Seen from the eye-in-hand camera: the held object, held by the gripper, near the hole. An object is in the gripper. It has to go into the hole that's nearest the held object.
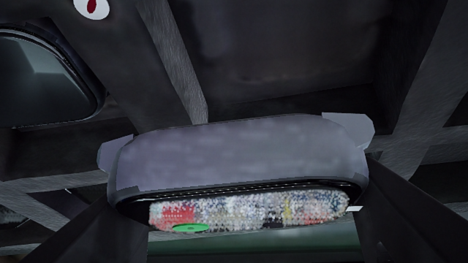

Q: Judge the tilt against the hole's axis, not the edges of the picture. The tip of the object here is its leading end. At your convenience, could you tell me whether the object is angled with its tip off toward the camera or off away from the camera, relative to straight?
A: Toward

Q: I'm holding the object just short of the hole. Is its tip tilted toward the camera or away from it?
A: Toward the camera.

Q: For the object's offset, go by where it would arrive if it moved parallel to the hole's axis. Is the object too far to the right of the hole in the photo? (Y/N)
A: N

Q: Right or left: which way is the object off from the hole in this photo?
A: It's off to the left.

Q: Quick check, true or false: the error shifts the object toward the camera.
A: True
